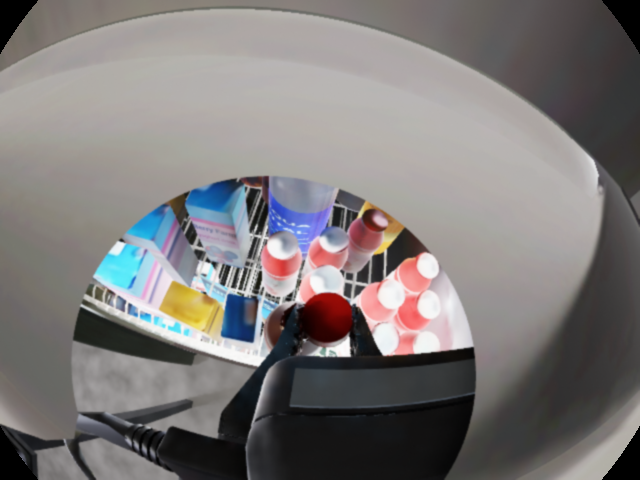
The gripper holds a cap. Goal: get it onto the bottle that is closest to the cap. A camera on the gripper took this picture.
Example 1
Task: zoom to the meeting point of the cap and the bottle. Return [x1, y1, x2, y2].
[250, 250, 370, 370]
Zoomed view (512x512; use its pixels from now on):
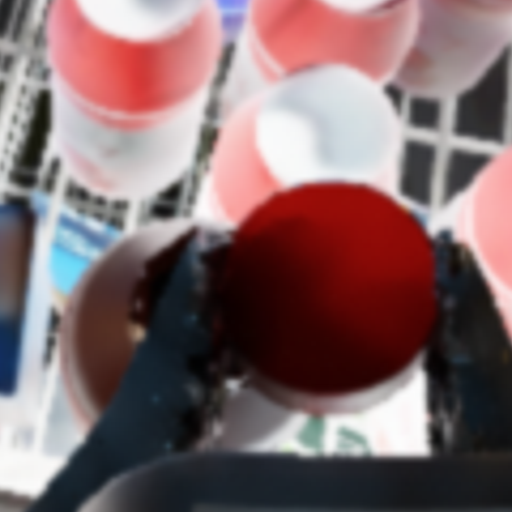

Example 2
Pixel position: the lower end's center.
(328, 308)

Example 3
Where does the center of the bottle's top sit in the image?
(216, 300)

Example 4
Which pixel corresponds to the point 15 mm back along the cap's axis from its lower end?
(330, 285)

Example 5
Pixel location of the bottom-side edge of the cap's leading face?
(329, 417)

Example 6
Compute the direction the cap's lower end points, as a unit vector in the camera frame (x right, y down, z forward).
[0.01, 0.50, 0.87]

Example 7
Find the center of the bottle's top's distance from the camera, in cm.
16.6 cm

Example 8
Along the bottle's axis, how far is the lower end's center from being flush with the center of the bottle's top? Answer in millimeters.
Unclear from nearly end-on: roughly 1 to 18 mm. A side view would settle it.

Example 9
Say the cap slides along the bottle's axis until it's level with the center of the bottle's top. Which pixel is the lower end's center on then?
(311, 325)

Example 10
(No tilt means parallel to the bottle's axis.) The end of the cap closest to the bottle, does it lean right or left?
It leans right.

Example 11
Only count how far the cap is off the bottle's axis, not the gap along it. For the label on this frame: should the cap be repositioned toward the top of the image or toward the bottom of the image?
Top

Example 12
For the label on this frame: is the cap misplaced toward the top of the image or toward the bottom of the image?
Bottom
